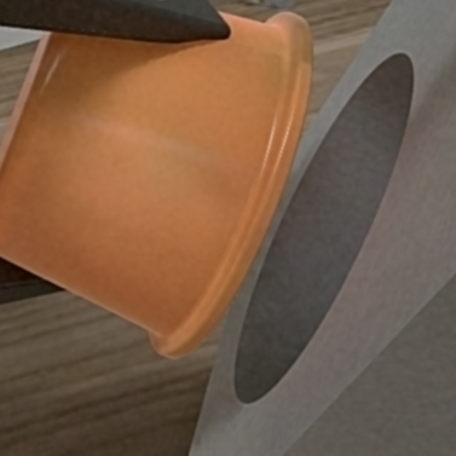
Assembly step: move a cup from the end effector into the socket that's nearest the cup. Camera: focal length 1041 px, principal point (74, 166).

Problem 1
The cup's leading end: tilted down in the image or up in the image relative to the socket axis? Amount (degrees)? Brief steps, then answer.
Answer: Leading end at (229, 186)
30 mm back along its center line: (66, 125)
If it were straight, that would be at (71, 114)
The difference has a component of 11.7 px down in the image
At about 5.84 px/mm, that's 11.7 / 5.84 = 2.0 mm
Its tail end leans asin(2.0 / 30) = 4° that way, so its leading end points up in the image
Answer: 4 degrees up
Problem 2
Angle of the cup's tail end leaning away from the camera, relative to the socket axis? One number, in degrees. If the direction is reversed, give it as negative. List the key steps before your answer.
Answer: If it were straight, the cup would be seen about 83° from end-on
It's seen about 76° from end-on
Its tail end leans 83 - 76 = 7° closer to the camera, so its leading end points farther from the camera
Answer: -7
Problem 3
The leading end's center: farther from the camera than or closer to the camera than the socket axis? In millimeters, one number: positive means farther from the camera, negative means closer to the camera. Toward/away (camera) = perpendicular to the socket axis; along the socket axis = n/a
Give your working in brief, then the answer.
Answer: Leading end at (229, 186), socket at (316, 226)
Gap along the axis ≈ 16.4 mm
Pushed straight in, it lands at (316, 225)
Its miss has a component of 0.4 px farther from the camera
Scale that way ≈ 1.25 px/mm
Offset = 0.4 / 1.25 = 0.3 mm
Answer: 0.3
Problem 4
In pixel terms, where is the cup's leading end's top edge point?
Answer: (294, 16)
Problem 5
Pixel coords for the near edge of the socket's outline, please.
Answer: (361, 247)
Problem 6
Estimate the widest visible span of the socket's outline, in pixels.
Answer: 384
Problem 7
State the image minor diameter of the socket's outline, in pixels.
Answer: 85
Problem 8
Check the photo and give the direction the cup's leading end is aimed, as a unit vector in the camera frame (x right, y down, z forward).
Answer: [0.93, 0.34, 0.10]
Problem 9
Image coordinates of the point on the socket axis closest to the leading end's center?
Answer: (229, 187)
